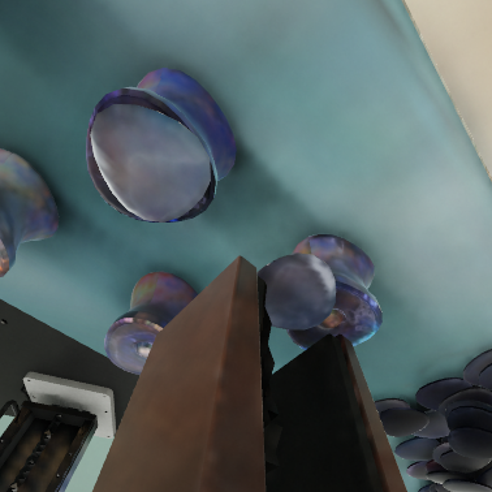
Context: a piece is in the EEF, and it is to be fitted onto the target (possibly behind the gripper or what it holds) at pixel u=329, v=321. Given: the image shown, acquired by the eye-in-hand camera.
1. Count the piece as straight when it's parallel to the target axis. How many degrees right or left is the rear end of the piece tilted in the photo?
9° right.
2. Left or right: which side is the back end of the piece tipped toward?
Right
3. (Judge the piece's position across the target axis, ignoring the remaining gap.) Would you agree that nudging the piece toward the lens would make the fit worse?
Yes
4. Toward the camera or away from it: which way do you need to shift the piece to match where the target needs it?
Away
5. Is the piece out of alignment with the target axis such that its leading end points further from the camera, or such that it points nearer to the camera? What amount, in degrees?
1° further
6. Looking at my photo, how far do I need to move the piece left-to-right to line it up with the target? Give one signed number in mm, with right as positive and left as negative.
+8.7 mm
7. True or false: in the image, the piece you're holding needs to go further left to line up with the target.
False
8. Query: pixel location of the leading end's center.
(291, 293)
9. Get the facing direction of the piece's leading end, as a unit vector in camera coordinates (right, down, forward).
[-0.08, -0.64, 0.77]
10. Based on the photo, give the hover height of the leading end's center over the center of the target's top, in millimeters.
2.5
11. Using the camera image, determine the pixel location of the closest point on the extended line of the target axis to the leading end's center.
(330, 329)
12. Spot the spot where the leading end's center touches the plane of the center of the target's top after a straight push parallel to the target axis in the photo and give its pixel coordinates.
(292, 286)
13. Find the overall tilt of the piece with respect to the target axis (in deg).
9
